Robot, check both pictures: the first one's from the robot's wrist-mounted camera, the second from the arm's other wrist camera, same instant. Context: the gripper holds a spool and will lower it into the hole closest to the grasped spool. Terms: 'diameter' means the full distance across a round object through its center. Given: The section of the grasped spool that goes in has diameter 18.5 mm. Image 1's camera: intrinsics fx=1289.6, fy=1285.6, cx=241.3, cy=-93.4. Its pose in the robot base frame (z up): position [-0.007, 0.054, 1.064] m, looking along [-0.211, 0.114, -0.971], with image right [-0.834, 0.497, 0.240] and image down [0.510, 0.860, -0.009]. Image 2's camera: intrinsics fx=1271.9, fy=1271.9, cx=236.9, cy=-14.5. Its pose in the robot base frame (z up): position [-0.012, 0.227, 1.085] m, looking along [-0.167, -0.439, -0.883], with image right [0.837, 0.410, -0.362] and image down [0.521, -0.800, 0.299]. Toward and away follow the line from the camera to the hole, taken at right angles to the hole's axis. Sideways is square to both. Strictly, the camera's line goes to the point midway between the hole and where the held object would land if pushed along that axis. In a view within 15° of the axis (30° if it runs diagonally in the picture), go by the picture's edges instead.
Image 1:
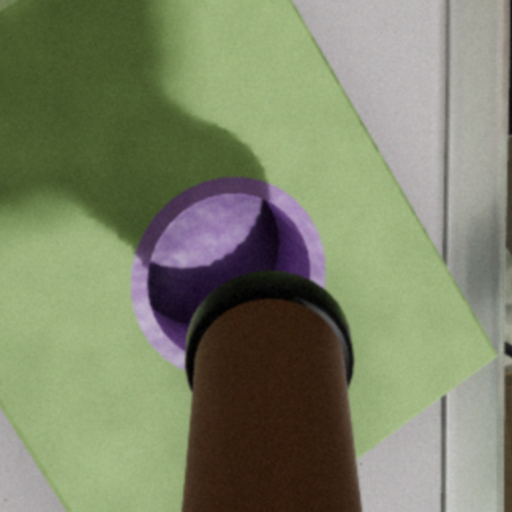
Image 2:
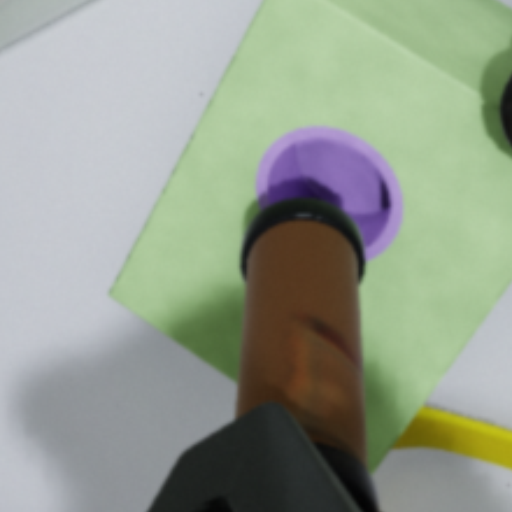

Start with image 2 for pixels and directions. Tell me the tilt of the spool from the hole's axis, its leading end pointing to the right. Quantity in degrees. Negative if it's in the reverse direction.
-18
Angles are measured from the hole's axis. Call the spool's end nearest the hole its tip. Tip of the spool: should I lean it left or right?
Right.
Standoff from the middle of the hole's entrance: 19.0 mm
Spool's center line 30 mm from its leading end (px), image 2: (303, 380)
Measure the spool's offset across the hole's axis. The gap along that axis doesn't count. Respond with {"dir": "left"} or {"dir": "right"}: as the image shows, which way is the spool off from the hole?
{"dir": "right"}
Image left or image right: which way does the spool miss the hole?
Image right
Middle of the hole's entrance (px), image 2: (327, 197)
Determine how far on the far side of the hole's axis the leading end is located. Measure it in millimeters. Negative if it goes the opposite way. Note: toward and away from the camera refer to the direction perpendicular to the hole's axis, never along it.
-1.9
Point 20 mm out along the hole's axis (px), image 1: (271, 325)
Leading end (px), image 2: (302, 248)
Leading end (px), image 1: (268, 342)
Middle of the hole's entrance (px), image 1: (230, 277)
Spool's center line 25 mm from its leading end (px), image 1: (275, 490)
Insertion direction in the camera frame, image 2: [0.36, -0.30, 0.88]
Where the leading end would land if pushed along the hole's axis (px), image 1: (229, 294)
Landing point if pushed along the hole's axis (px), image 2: (338, 192)
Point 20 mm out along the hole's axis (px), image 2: (288, 255)
